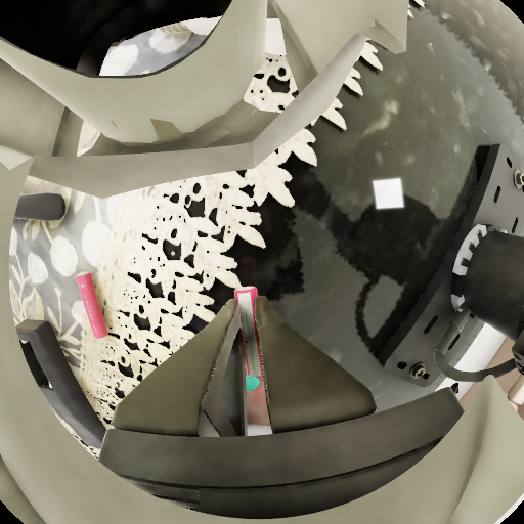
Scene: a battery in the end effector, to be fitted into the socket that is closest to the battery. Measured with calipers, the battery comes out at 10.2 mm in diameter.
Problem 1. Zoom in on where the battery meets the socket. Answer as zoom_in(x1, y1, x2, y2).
zoom_in(170, 280, 300, 410)
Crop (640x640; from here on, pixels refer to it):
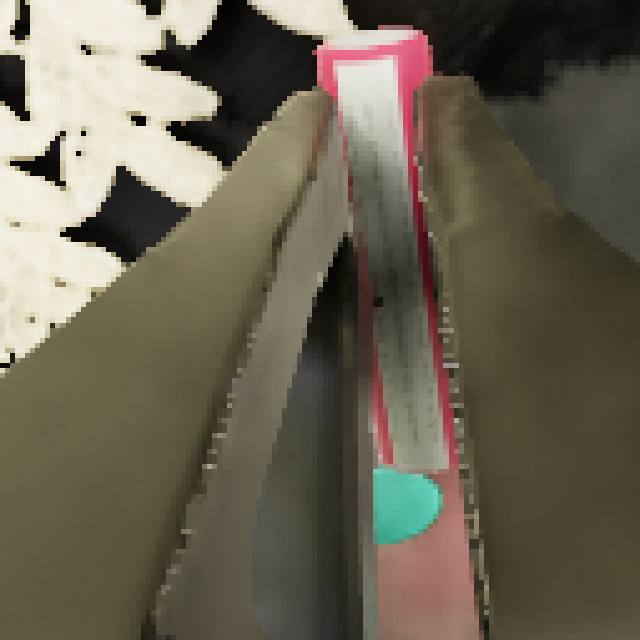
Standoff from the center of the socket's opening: 2 mm
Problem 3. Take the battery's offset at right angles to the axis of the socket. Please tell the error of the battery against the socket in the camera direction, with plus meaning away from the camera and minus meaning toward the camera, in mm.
+4 mm
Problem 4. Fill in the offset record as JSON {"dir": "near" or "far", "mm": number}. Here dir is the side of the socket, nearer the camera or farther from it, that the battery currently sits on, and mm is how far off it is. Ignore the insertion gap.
{"dir": "far", "mm": 4}
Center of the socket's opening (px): [385, 504]
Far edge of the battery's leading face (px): [425, 436]
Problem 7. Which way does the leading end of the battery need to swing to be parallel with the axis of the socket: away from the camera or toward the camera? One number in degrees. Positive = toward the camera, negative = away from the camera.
-10.0
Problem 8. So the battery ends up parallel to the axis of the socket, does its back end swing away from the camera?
No
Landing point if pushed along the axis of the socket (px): [432, 473]
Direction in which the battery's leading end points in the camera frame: [0.12, 0.99, 0.08]
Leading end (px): [430, 460]
